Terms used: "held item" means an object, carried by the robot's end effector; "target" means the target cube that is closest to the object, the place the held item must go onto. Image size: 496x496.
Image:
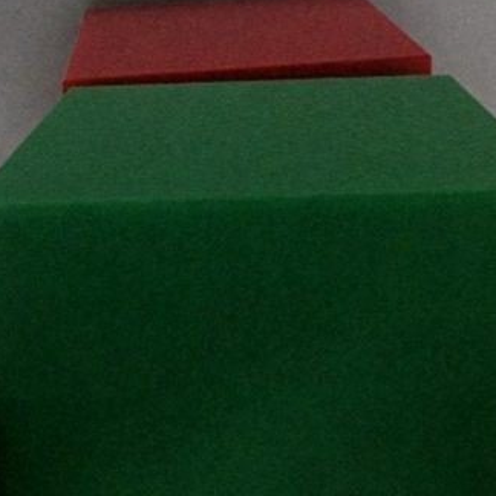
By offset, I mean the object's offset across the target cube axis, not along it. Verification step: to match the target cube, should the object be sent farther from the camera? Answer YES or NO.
NO
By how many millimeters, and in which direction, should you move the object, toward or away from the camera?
0.7 mm toward the camera
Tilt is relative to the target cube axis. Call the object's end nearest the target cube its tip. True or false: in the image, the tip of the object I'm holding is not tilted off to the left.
True
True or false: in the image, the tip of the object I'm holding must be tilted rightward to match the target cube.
False
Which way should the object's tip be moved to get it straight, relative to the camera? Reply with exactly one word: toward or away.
toward
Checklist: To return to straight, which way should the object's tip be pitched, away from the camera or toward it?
The tip should be pitched 5.4° toward the camera.
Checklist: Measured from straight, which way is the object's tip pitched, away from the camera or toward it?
The tip is pitched 5.4° away from the camera.
